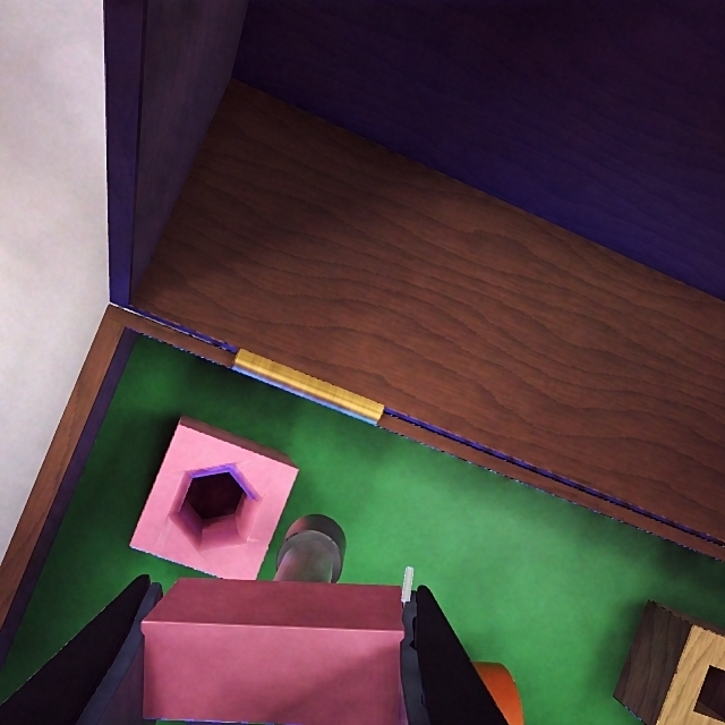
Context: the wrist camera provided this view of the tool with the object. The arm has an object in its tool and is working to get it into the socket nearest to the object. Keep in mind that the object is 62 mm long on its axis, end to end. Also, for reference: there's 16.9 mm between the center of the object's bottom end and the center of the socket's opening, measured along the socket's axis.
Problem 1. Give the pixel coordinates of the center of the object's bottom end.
(315, 544)
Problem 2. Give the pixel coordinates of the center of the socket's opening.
(215, 507)
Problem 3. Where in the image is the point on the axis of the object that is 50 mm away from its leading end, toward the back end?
(283, 638)
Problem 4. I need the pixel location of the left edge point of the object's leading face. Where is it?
(284, 543)
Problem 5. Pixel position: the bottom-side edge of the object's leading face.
(315, 574)
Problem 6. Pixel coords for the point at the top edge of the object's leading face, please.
(315, 513)
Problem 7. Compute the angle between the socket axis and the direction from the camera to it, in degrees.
10°
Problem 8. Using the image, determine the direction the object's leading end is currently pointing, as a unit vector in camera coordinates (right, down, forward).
[0.03, -0.03, 1.00]
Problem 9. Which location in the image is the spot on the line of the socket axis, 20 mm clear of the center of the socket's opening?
(217, 527)
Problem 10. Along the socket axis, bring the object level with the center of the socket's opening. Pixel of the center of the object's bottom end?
(305, 525)
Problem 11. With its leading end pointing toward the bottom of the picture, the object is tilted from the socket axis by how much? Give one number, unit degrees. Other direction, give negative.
-1
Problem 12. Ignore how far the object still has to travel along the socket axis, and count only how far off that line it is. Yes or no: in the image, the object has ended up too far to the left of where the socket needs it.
No
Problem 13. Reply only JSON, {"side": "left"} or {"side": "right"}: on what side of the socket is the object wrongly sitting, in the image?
{"side": "right"}
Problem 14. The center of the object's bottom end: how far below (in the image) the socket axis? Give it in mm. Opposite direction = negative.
+4.4
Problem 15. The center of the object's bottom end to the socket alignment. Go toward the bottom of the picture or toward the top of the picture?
up
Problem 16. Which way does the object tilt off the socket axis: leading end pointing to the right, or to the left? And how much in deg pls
right, 12°
